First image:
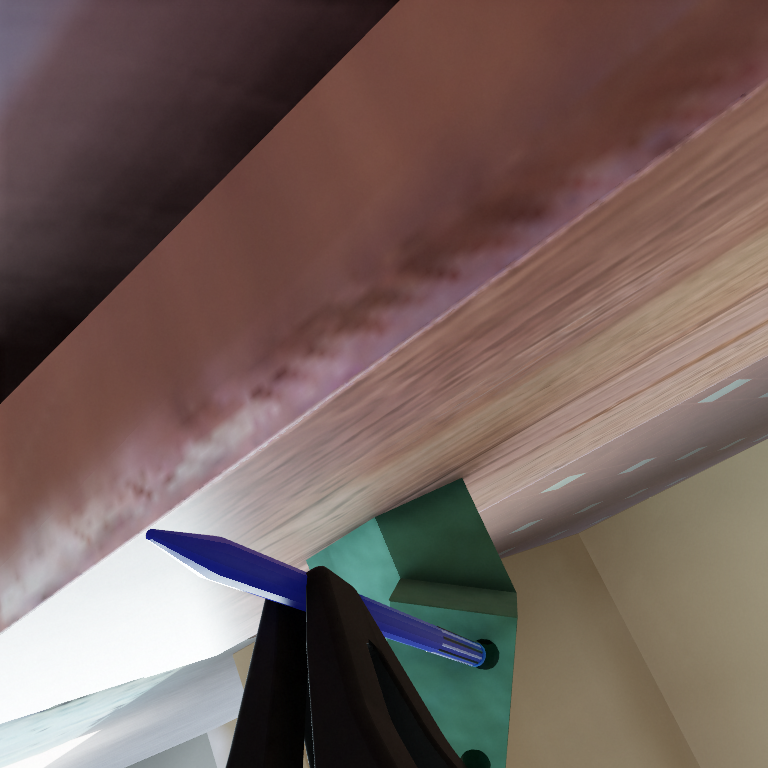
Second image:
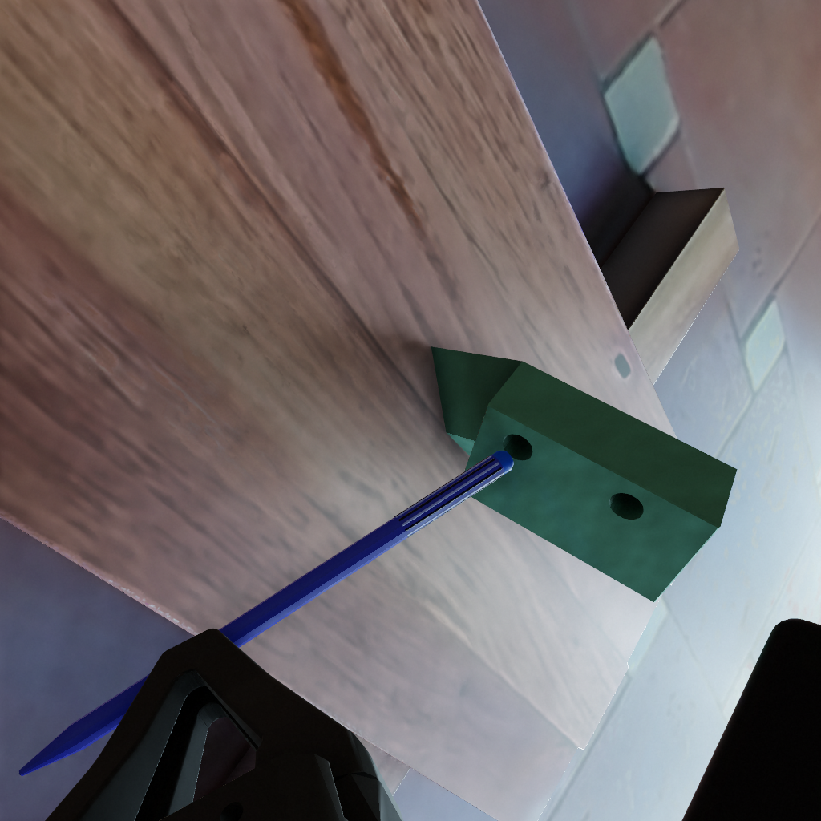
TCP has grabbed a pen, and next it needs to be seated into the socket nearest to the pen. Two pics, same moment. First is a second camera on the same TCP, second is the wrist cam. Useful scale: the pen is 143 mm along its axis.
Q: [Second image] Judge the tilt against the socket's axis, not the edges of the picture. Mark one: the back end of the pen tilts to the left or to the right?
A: left
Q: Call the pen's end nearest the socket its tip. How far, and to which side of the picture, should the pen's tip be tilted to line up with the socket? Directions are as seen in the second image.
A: 21° to the left
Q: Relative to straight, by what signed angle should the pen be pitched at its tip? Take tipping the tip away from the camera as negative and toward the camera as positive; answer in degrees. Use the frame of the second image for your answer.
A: -22°
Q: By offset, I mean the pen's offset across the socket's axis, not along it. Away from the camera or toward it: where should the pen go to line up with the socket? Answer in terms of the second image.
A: Toward it
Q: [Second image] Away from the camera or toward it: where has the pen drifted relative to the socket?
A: Away from it
